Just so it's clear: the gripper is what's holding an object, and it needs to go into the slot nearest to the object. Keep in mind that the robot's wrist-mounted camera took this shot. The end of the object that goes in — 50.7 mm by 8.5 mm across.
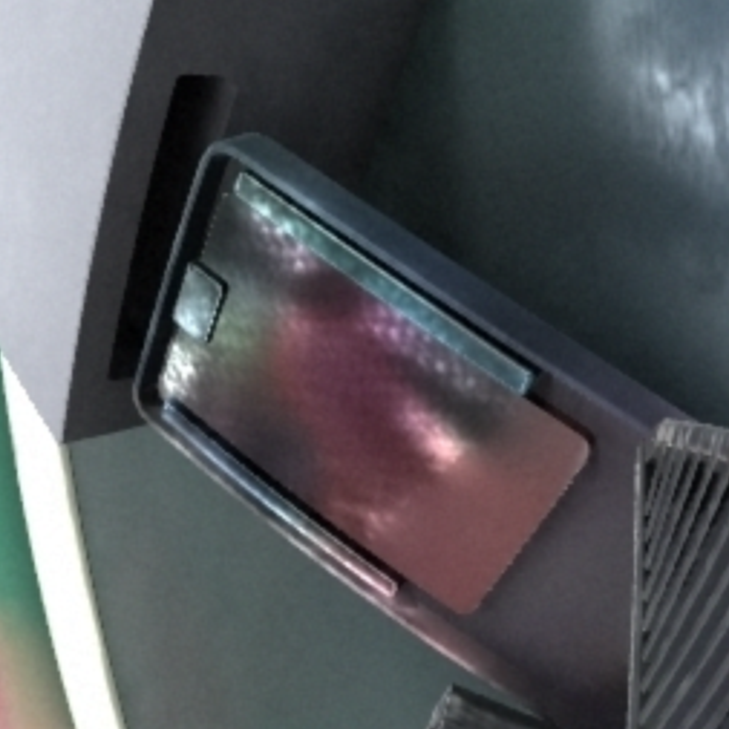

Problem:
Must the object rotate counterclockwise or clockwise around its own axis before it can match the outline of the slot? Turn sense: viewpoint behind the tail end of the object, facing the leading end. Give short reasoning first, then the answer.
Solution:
Across its leading end, its midline runs from (145, 389) to (226, 131)
Matched to the slot, that would run from (142, 391) to (229, 131)
So it's rolled about 2° counterclockwise
Answer: Clockwise

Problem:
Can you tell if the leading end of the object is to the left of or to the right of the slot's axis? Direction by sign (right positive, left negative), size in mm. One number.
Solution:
-1.9

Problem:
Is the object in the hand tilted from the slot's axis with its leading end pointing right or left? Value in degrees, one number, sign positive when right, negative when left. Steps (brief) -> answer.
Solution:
Leading end at (179, 273)
50 mm back along its center line: (460, 486)
If it were straight, that would be at (409, 509)
The difference has a component of 53.4 px right
At about 8.13 px/mm, that's 53.4 / 8.13 = 6.6 mm
Its tail end leans asin(6.6 / 50) = 8° that way, so its leading end points left
Answer: -8

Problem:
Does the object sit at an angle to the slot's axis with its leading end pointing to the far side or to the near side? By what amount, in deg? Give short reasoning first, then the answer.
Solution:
If it were straight, the object would be seen about 47° from end-on
It's seen about 63° from end-on
Its tail end leans 63 - 47 = 16° to the far side, so its leading end points to the near side
Answer: 16° to the near side

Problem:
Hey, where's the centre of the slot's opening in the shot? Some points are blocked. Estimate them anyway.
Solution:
(165, 239)

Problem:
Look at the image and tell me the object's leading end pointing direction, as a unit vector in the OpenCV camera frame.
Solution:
[-0.81, -0.53, 0.24]

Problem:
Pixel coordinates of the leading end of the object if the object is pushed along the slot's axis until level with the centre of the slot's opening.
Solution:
(157, 249)
